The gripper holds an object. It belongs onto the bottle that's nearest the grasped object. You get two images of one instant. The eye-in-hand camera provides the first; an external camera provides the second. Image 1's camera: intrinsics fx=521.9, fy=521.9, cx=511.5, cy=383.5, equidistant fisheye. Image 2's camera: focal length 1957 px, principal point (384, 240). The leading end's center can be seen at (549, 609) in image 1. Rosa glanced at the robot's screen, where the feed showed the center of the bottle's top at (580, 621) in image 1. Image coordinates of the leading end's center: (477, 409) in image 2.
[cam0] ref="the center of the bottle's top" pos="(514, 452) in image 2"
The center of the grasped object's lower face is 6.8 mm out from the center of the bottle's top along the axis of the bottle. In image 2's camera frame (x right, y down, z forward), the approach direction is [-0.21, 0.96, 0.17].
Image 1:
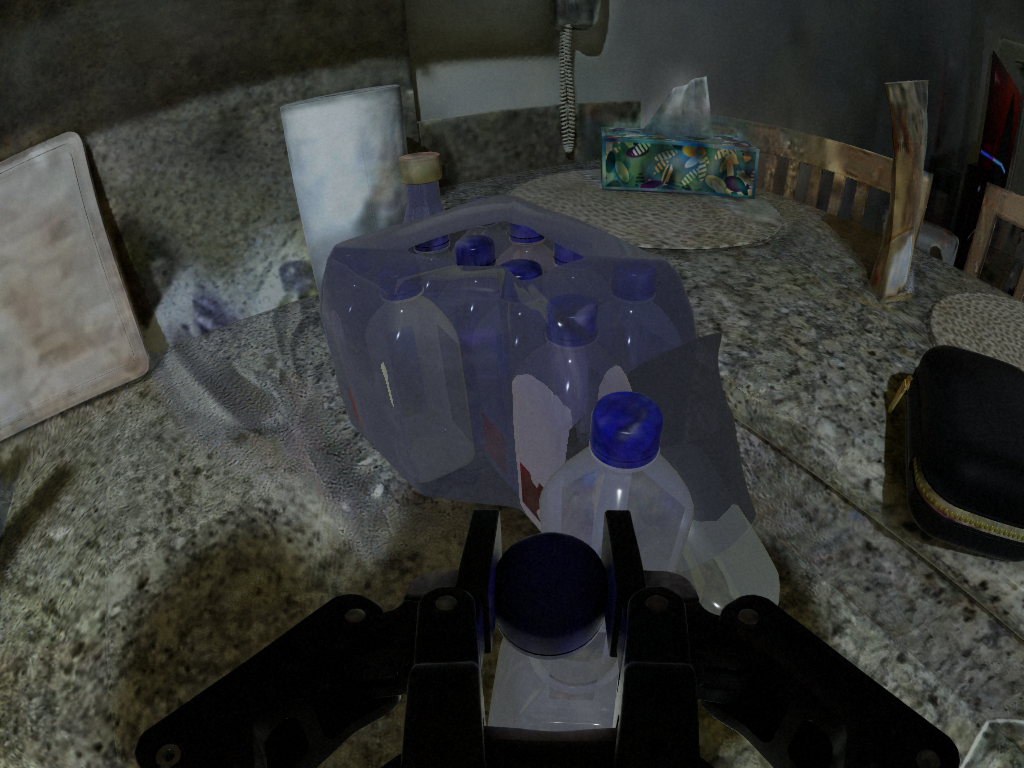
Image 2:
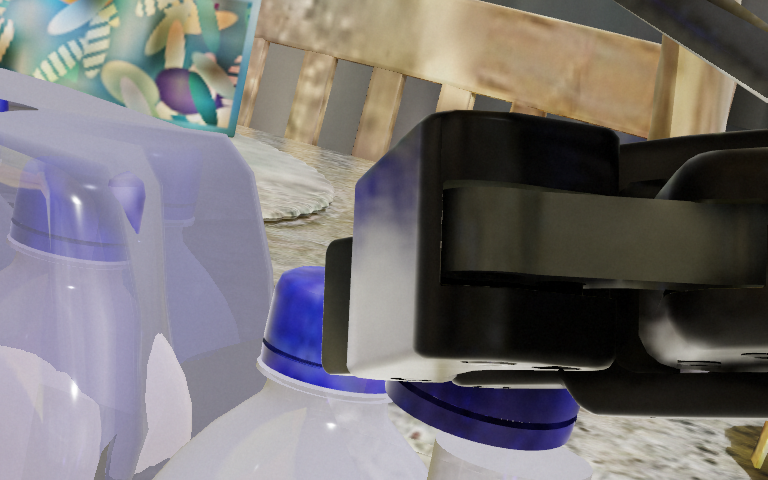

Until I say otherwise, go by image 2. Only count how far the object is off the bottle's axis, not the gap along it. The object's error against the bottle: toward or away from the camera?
Toward
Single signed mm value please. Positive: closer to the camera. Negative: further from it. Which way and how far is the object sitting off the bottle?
5
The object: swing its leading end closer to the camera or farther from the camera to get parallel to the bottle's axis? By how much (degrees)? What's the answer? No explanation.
5 degrees closer
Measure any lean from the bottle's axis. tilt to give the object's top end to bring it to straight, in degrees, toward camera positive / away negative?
-5°
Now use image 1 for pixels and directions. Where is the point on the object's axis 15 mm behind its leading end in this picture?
(549, 586)
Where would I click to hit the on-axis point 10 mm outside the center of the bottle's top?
(582, 605)
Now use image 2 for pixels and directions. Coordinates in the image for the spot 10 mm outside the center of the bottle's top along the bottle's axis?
(527, 394)
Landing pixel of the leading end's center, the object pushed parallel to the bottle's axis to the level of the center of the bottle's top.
(468, 450)
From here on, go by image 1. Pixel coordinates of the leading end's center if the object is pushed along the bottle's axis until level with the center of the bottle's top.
(549, 620)
